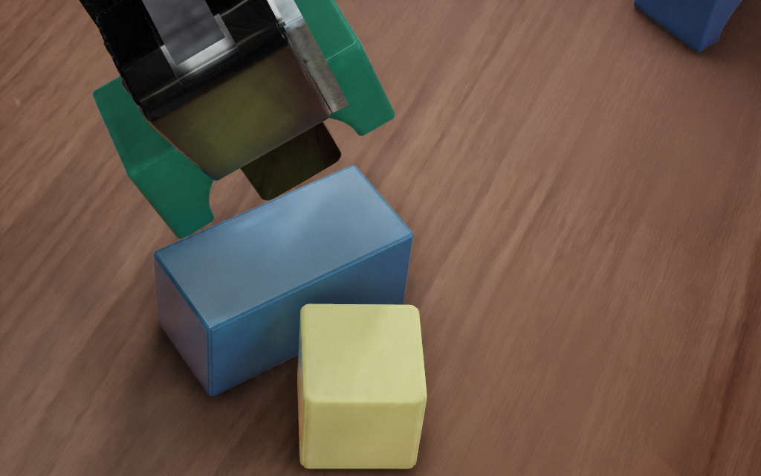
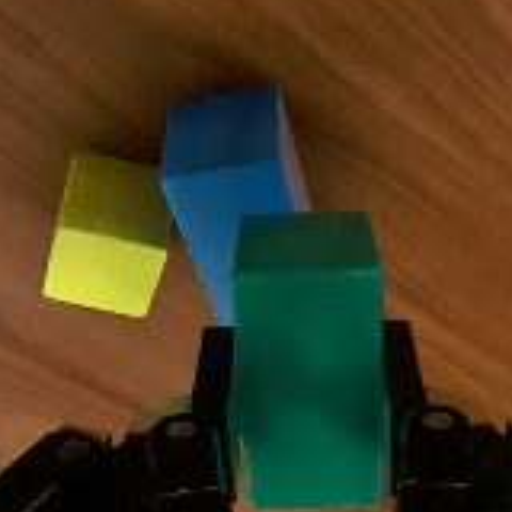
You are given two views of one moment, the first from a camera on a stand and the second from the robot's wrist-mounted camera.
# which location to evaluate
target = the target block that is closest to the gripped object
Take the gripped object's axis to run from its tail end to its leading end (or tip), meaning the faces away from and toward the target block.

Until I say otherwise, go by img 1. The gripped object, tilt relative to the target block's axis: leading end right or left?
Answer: right
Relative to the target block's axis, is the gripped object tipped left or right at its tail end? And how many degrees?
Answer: left, 21°
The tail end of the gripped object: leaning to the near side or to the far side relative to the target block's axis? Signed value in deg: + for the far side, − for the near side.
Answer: -9
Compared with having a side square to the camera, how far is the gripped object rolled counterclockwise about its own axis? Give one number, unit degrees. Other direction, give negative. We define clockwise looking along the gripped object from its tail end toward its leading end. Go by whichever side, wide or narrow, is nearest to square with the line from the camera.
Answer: -3
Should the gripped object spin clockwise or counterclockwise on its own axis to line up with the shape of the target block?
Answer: counterclockwise
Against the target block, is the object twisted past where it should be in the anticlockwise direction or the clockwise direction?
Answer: clockwise
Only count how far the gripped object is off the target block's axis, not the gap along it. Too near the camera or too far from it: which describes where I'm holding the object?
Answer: Too far from it.
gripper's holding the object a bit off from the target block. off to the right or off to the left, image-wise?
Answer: to the left
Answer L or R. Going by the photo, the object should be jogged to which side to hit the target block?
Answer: R
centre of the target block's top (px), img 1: (285, 242)
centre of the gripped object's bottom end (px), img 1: (267, 139)
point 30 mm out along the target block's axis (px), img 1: (288, 160)
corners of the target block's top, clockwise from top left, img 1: (149, 250), (354, 161), (417, 234), (208, 333)
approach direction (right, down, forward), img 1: [-0.07, 0.64, 0.76]
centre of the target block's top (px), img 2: (248, 256)
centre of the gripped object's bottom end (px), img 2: (307, 329)
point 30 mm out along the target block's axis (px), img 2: (247, 353)
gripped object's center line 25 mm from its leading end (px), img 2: (309, 389)
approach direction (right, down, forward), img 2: [-0.04, -0.66, 0.75]
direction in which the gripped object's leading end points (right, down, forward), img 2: [-0.03, -0.32, 0.95]
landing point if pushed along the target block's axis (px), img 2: (304, 254)
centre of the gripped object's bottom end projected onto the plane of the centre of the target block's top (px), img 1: (265, 203)
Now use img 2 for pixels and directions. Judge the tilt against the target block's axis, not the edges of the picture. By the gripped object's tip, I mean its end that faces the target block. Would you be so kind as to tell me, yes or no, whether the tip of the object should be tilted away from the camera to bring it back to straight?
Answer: No
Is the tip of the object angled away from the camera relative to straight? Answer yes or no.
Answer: yes
